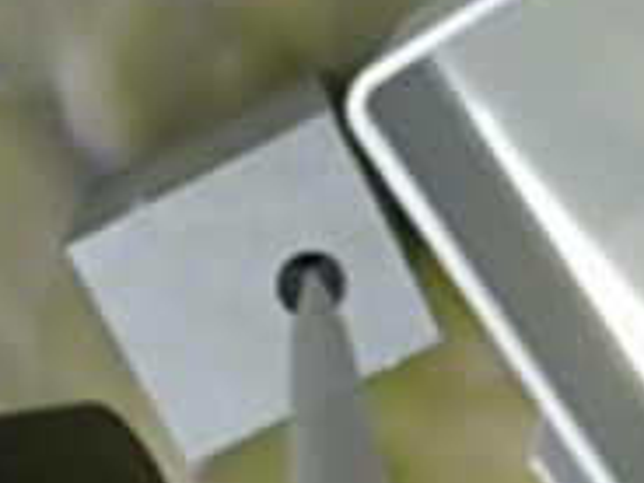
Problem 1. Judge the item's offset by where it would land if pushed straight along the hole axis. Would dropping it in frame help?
Yes
